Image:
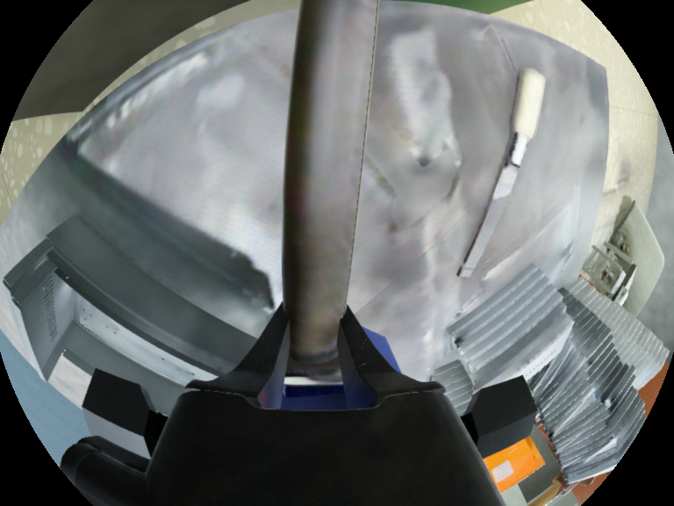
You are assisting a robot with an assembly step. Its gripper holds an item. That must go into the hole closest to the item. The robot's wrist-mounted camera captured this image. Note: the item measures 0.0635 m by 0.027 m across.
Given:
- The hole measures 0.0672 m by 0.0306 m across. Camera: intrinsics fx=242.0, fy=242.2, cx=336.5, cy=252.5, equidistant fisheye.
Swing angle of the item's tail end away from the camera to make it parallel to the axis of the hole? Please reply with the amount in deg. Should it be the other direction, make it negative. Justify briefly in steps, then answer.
If it were straight, the item would be seen about 34° from end-on
It's seen about 29° from end-on
Its tail end leans 34 - 29 = 5° nearer to the camera, so its leading end points further from the camera
Answer: 5
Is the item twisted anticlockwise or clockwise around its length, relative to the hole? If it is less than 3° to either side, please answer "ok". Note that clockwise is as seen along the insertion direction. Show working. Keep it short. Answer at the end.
Across its leading end, its midline runs from (278, 371) to (362, 369)
Matched to the hole, that would run from (278, 374) to (361, 366)
So it's rolled about 6° clockwise
Answer: clockwise
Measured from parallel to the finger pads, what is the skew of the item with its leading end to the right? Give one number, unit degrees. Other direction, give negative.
1
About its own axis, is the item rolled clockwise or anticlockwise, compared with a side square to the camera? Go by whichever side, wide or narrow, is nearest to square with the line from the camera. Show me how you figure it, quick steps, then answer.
Across its leading end, its midline runs from (278, 371) to (362, 369)
Square to the camera, that would run from (279, 368) to (362, 372)
So it's rolled about 5° anticlockwise
Answer: anticlockwise
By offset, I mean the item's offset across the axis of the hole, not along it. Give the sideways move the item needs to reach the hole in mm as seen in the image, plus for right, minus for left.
+5.8 mm
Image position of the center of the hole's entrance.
(328, 376)
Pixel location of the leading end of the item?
(320, 371)
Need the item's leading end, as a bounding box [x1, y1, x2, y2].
[277, 355, 364, 386]
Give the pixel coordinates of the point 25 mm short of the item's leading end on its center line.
(321, 353)
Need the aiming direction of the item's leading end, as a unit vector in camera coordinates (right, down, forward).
[-0.07, 0.83, 0.55]
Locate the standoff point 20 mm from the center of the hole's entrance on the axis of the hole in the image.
(330, 360)
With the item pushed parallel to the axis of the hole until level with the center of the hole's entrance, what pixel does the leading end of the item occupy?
(320, 375)
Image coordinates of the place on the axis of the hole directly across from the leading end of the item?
(328, 372)
